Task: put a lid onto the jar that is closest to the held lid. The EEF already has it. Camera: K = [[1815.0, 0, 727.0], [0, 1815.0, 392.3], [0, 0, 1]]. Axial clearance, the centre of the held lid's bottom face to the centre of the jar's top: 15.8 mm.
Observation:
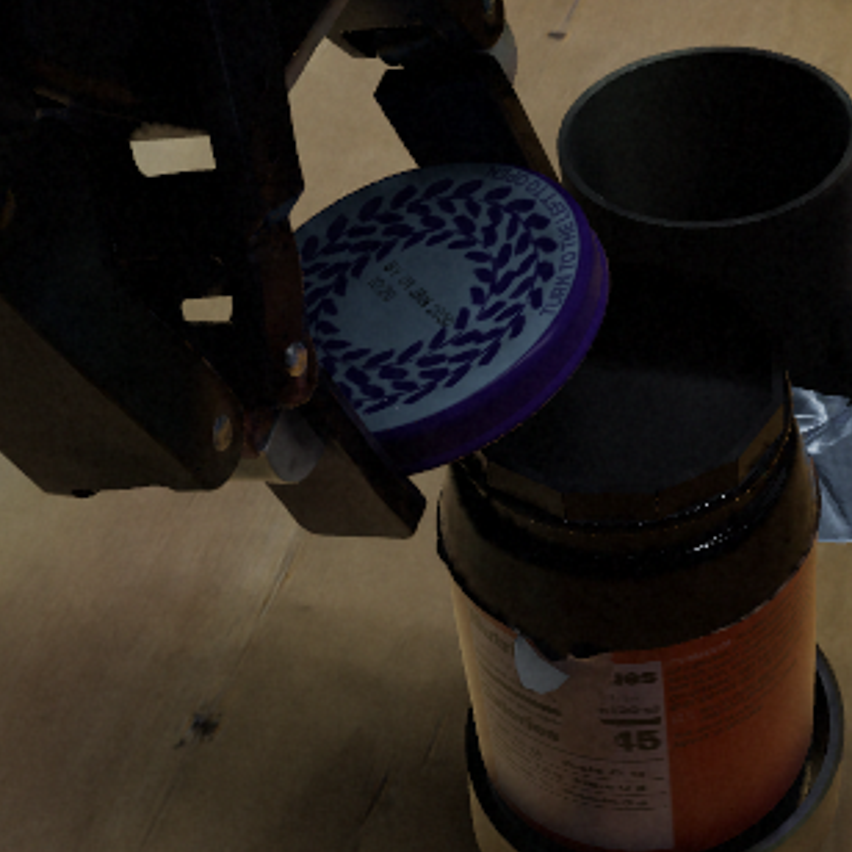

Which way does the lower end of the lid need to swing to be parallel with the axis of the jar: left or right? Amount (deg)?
15 degrees left

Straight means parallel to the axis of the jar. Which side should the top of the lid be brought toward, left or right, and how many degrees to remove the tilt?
Right, 15°

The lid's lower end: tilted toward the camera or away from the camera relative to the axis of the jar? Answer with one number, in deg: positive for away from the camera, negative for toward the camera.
0

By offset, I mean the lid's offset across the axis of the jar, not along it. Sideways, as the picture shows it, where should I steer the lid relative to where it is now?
Further right

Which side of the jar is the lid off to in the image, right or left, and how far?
Left, 32.3 mm
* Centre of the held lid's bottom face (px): (423, 328)
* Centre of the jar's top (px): (618, 371)
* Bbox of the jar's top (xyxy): [452, 263, 784, 494]
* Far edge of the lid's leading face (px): (414, 206)
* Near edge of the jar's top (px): (641, 495)
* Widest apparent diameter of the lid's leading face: 397 px
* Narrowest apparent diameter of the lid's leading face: 251 px
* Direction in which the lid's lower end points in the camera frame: [0.27, 0.65, 0.71]
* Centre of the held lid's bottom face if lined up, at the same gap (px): (613, 304)
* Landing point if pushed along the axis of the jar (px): (435, 395)
